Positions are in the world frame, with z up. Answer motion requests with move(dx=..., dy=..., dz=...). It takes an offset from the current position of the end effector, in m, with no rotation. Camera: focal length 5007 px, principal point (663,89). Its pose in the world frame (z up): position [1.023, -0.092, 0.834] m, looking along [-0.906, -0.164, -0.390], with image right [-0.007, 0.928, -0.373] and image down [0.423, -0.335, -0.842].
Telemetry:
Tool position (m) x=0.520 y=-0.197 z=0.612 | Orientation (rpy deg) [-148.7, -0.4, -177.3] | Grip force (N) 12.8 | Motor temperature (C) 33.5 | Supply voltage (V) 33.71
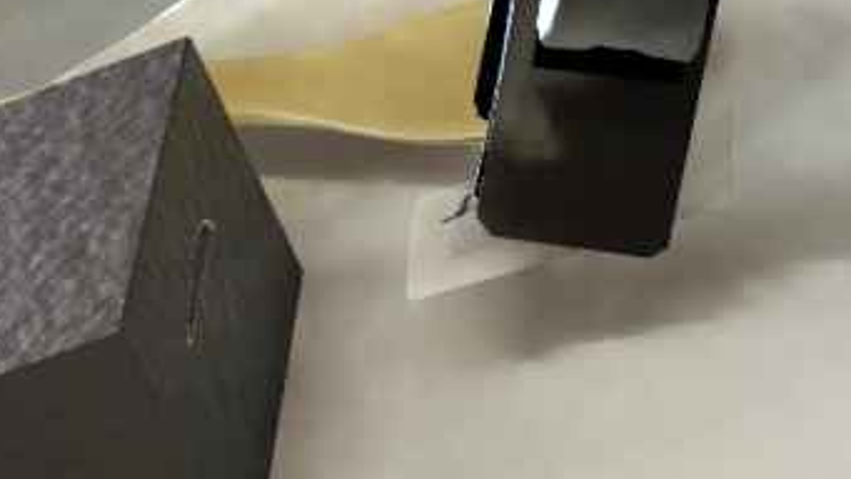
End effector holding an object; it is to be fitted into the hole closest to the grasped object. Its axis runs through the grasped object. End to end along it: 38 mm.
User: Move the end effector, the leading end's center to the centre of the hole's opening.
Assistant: move(dx=0.002, dy=-0.024, dz=0.006)
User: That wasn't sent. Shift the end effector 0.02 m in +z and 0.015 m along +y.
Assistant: move(dx=0.000, dy=0.015, dz=0.020)
